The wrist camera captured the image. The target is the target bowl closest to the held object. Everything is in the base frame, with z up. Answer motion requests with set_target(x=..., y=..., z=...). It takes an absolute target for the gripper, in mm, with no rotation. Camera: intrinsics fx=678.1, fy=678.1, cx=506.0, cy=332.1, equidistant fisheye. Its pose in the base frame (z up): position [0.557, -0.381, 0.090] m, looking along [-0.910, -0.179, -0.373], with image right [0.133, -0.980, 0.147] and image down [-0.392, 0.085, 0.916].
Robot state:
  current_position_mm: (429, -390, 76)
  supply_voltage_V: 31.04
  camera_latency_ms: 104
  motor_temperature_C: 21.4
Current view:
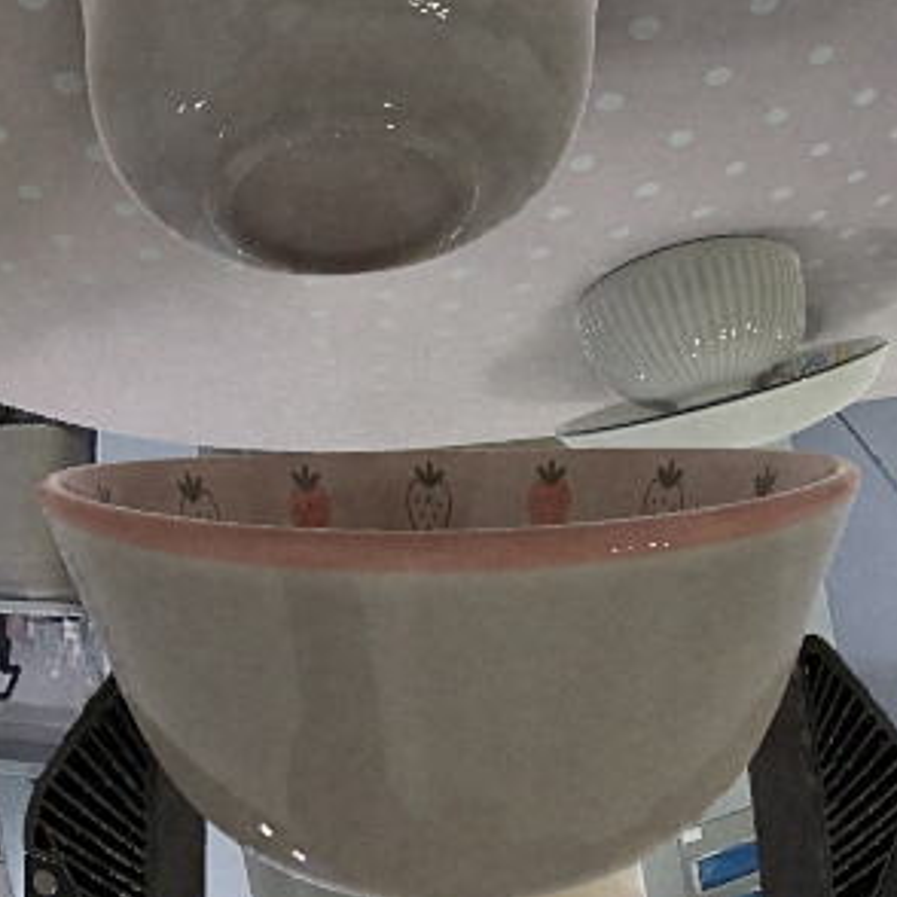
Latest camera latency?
104 ms
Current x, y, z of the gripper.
(429, -390, 76)
